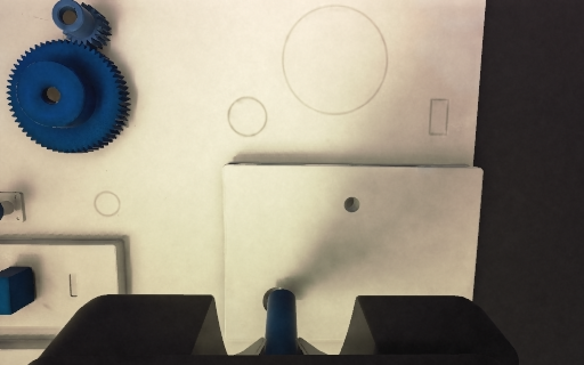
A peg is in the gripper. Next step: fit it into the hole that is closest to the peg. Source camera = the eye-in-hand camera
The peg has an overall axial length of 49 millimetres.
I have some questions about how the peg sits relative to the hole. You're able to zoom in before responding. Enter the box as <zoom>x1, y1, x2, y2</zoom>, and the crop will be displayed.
<zoom>230, 245, 350, 365</zoom>
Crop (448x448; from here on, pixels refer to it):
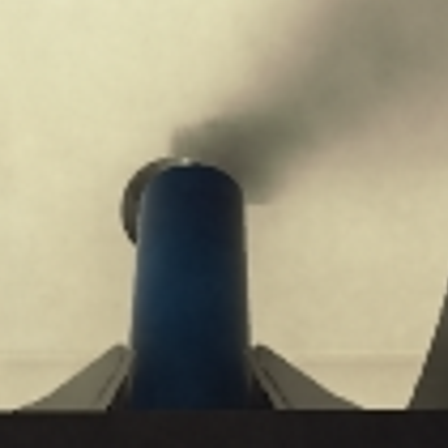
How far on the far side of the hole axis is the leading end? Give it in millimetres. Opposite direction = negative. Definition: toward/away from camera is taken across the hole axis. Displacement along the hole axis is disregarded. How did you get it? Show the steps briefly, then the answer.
Leading end at [192, 203], hole at [169, 209]
Gap along the axis ≈ 5.3 mm
Pushed straight in, it lands at [192, 186]
Its miss has a component of 23.2 px toward the camera
Scale that way ≈ 6.04 px/mm
Offset = 23.2 / 6.04 = 3.8 mm
So: -3.8
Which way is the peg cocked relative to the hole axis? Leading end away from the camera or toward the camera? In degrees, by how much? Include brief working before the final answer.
If it were straight, the peg would be seen about 27° from end-on
It's seen about 41° from end-on
Its tail end leans 41 - 27 = 14° away from the camera, so its leading end points toward the camera
So: Toward, 14 degrees
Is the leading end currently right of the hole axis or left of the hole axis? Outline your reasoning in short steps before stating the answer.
Leading end at [192, 203], hole at [169, 209]
Gap along the axis ≈ 5.3 mm
Pushed straight in, it lands at [192, 186]
Its miss has a component of 22.3 px right
Scale that way ≈ 6.32 px/mm
Offset = 22.3 / 6.32 = 3.5 mm
So: Right
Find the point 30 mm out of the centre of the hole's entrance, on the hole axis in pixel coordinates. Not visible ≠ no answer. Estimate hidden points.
[165, 322]
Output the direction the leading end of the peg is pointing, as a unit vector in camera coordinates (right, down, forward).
[-0.02, -0.33, 0.94]
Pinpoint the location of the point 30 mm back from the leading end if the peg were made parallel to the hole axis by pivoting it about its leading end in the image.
[193, 318]
